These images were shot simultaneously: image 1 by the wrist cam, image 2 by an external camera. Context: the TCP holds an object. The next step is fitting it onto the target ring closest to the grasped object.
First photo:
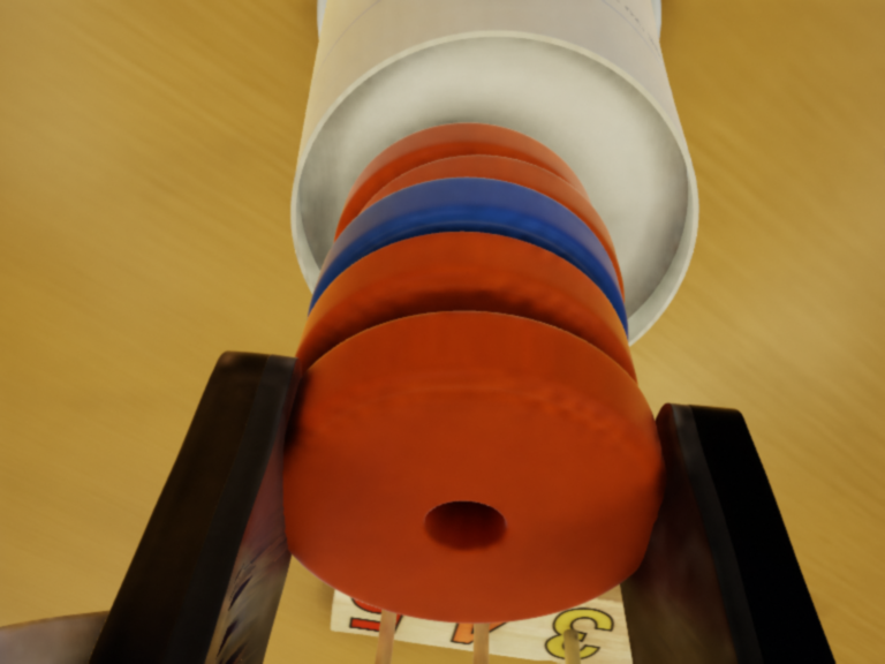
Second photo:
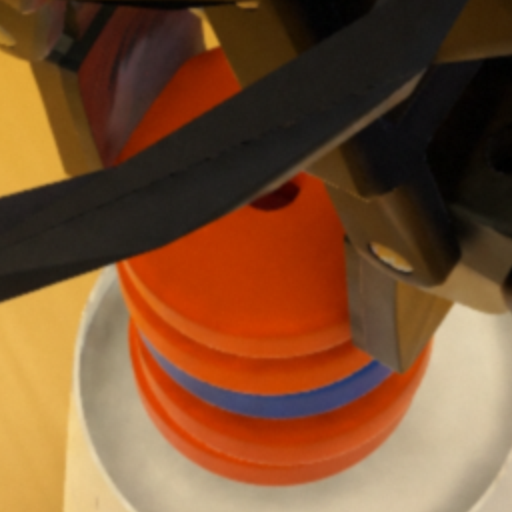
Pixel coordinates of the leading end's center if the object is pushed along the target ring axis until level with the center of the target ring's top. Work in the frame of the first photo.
(467, 426)

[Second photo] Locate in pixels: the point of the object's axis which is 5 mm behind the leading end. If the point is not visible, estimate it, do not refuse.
(271, 195)

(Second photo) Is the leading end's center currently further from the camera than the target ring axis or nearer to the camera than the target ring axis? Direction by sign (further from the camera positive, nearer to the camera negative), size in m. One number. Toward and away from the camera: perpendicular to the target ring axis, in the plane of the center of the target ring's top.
-0.0001

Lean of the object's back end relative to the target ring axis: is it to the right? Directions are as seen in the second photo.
No

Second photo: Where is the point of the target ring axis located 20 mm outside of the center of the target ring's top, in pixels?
(264, 145)

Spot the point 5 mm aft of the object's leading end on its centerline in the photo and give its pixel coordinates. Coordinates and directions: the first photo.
(466, 485)

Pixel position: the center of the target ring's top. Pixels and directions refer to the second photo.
(269, 221)

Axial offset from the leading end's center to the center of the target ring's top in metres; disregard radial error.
0.0028 m

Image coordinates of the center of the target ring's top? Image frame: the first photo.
(461, 428)

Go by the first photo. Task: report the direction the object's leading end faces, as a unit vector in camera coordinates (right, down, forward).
[0.05, -0.65, 0.76]

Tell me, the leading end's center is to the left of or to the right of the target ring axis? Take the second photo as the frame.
Right

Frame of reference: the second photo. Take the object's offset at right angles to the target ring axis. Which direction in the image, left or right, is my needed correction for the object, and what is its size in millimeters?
Left, 0.7 mm

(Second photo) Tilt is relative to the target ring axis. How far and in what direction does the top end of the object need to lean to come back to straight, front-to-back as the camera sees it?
3.6° away from the camera

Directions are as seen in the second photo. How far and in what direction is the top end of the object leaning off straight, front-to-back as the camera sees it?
3.6° toward the camera

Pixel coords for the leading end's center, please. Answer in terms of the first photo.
(467, 445)

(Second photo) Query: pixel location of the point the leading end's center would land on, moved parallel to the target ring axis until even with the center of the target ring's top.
(275, 222)

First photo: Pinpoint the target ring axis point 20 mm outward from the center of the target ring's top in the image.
(456, 593)

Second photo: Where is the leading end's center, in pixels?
(274, 211)

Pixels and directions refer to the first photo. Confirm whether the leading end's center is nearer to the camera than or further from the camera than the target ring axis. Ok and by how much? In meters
Nearer, 0.0002 m

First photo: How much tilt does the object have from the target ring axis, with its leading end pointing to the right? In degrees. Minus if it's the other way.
0.1

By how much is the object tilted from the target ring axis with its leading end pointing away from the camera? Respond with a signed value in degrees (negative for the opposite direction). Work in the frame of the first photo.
-4.2

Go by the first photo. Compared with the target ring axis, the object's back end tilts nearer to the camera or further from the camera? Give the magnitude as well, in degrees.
Further, 4.2°
